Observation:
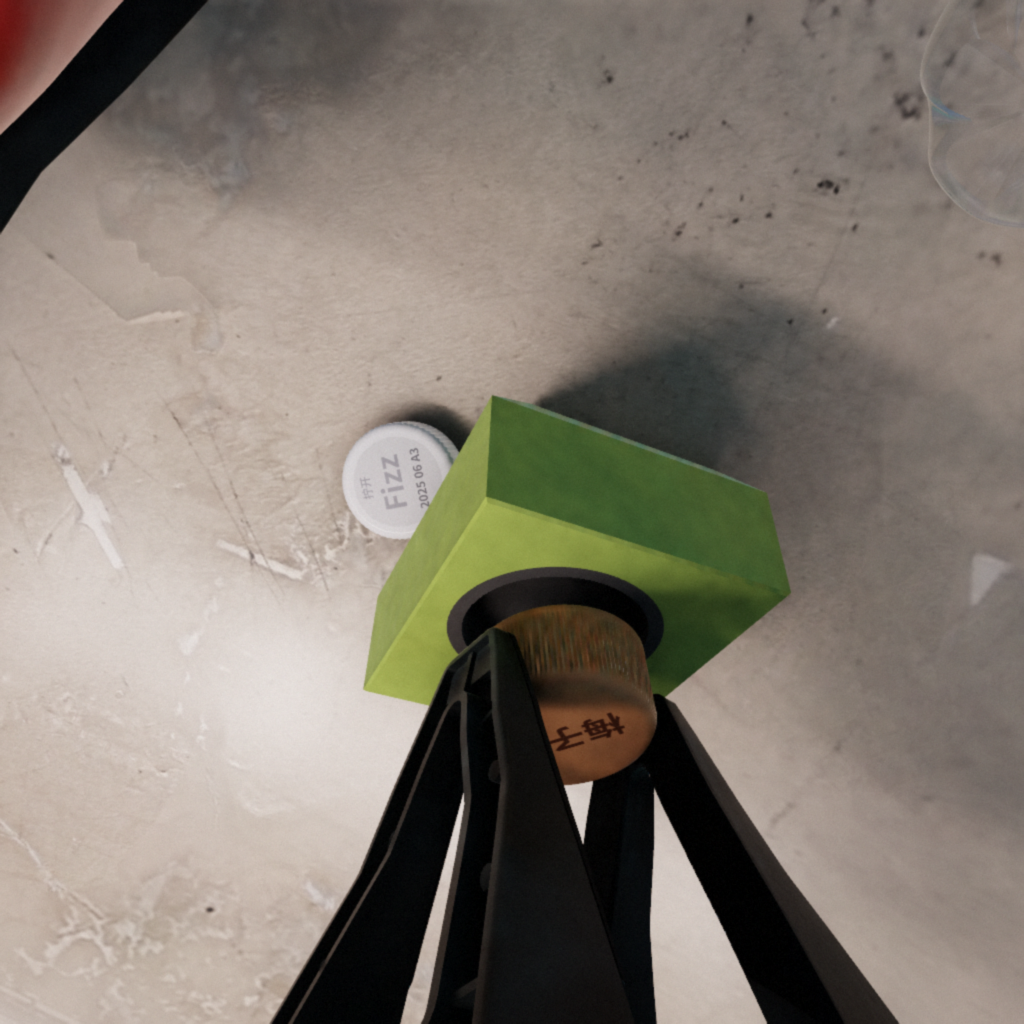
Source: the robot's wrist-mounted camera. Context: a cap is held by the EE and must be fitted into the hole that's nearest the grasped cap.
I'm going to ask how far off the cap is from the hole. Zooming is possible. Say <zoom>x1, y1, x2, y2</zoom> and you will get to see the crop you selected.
<zoom>380, 420, 710, 750</zoom>
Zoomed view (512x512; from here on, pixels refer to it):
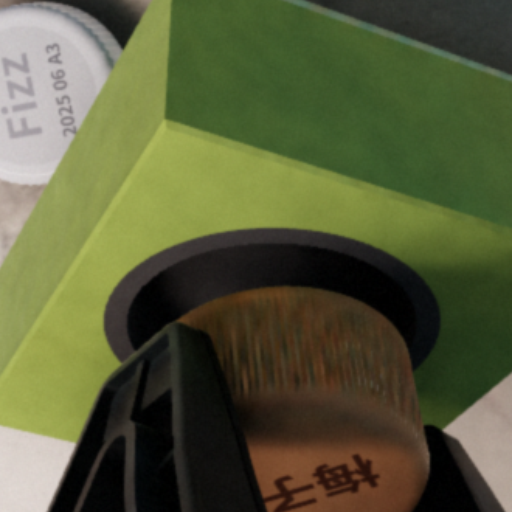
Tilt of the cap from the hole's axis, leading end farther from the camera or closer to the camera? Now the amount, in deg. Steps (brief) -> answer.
If it were straight, the cap would be seen about 59° from end-on
It's seen about 51° from end-on
Its rear end leans 59 - 51 = 8° closer to the camera, so its leading end points farther from the camera
Answer: 8° farther
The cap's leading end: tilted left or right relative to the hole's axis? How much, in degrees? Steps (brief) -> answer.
Leading end at (274, 378)
10 mm back along its center line: (283, 452)
If it were straight, that would be at (276, 460)
The difference has a component of 7.4 px right
At about 9.47 px/mm, that's 7.4 / 9.47 = 0.8 mm
Its rear end leans asin(0.8 / 10) = 5° that way, so its leading end points left
Answer: 5° left
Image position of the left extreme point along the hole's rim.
(127, 331)
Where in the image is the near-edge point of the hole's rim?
(269, 243)
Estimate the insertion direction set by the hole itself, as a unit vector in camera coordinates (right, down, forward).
[0.02, -0.75, 0.66]
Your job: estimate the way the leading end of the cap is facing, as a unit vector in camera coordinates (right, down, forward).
[-0.05, -0.65, 0.76]
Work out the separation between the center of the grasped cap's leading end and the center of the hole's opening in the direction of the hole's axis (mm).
5.9
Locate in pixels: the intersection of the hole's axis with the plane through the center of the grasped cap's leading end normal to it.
(271, 375)
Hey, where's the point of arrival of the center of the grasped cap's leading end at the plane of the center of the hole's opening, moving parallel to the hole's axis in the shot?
(274, 333)
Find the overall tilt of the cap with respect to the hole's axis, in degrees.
9
